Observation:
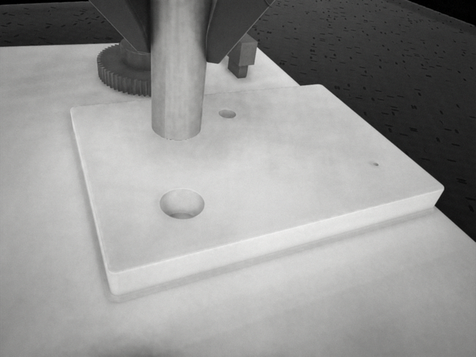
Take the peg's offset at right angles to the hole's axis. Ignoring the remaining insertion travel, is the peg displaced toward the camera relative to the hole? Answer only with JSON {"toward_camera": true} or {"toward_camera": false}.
{"toward_camera": false}
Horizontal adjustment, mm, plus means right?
3.2 mm
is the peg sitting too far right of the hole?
no
